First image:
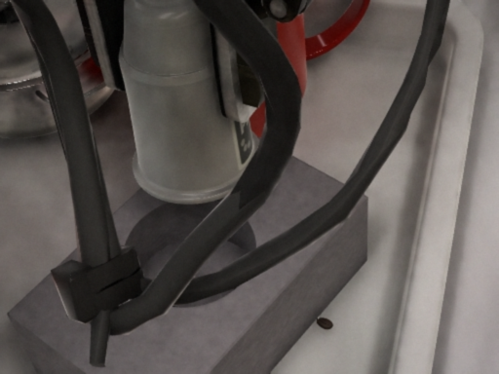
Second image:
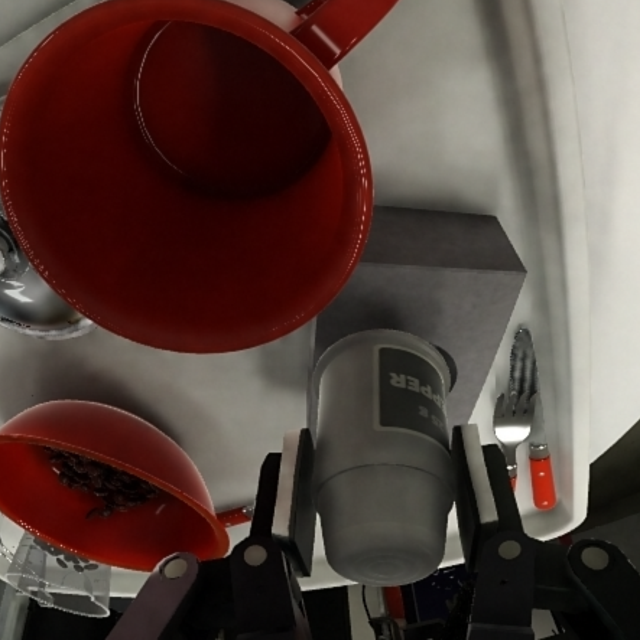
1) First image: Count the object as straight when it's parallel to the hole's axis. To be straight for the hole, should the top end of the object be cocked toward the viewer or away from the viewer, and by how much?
Toward the viewer, 9°
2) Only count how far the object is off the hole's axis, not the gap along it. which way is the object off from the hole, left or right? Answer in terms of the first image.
right
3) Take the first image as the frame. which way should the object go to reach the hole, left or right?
left
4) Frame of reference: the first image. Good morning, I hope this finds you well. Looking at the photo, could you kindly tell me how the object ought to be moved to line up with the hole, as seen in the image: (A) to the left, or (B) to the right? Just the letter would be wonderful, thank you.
A
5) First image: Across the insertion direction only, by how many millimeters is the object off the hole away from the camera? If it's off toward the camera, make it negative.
+23 mm
